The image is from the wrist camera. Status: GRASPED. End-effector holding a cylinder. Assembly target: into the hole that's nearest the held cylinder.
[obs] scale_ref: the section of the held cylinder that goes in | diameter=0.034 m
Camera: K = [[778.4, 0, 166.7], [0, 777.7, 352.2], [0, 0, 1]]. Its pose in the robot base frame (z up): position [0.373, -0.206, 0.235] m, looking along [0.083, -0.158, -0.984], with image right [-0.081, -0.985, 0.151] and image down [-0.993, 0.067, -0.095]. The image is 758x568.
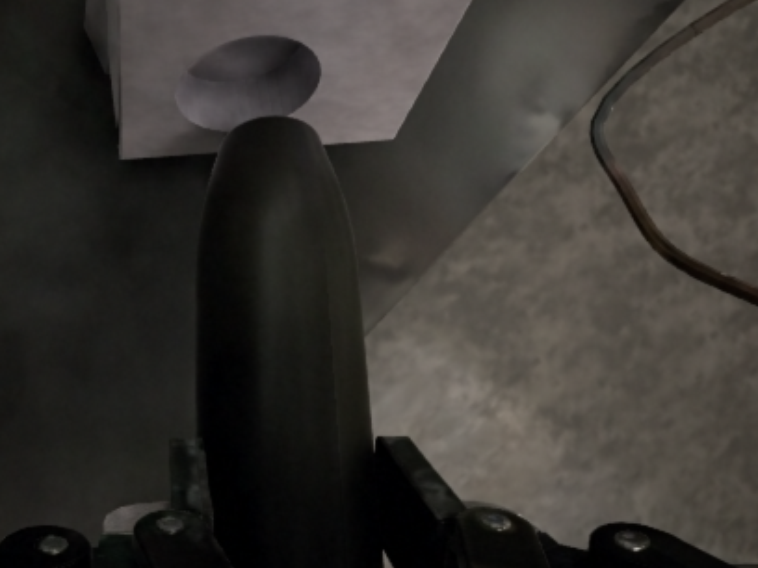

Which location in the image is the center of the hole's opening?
[247, 87]

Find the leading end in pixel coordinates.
[269, 142]

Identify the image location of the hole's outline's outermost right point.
[322, 70]

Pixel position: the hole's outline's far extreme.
[255, 128]

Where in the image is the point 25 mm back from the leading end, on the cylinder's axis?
[273, 230]

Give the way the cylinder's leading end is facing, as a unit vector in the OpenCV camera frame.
[0.00, -0.95, 0.31]

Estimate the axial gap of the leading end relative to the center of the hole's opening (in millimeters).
11.9 mm

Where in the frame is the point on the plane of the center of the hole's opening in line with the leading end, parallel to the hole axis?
[262, 102]

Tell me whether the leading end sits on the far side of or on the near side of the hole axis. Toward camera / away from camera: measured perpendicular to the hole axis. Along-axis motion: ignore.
Far side

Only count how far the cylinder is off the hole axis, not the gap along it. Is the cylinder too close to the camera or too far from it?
Too far

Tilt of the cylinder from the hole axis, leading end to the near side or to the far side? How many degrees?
Far side, 2°

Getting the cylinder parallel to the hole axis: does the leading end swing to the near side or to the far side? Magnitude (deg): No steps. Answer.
Near side, 2°

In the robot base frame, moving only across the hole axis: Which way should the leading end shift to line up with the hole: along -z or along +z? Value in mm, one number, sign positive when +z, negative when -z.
6.0

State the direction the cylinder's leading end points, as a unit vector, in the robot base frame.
[0.97, -0.12, -0.22]

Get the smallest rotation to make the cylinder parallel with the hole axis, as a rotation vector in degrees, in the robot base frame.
[2, 0, 7]

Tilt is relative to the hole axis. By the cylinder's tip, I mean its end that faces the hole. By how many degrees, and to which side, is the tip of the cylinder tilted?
6° to the right

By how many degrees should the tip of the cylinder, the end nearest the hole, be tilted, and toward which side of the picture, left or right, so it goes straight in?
6° to the left

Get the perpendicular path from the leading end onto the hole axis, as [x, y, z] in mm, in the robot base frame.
[1.4, 5.4, 6.0]
